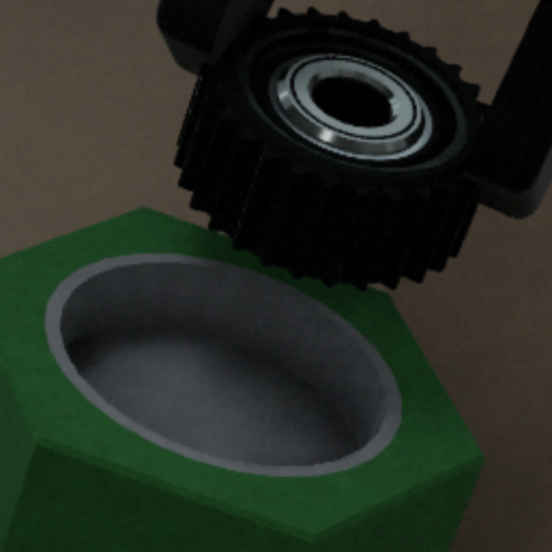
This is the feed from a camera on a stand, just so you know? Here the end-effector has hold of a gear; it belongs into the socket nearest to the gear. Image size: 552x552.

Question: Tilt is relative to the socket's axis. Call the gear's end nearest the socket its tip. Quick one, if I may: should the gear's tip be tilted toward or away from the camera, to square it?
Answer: Toward
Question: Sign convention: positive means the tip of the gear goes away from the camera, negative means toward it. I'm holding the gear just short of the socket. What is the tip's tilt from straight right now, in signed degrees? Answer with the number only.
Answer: 7
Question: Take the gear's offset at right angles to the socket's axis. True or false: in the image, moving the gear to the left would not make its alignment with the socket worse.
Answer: True
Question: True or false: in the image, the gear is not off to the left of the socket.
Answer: True
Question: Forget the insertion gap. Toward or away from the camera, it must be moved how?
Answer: Toward the camera
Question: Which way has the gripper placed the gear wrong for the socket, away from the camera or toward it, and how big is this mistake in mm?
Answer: Away from the camera, 17.4 mm.
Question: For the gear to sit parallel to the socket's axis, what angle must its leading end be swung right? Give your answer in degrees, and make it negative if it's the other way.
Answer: 0
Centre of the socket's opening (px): [224, 360]
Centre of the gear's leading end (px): [318, 197]
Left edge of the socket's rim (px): [64, 304]
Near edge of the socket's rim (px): [192, 449]
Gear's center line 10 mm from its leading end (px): [347, 114]
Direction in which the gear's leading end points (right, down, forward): [-0.24, 0.76, 0.60]
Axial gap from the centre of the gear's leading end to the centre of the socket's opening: 9.7 mm
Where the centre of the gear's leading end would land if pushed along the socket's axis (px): [288, 281]
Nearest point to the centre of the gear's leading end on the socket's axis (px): [254, 274]
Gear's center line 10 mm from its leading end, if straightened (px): [350, 108]
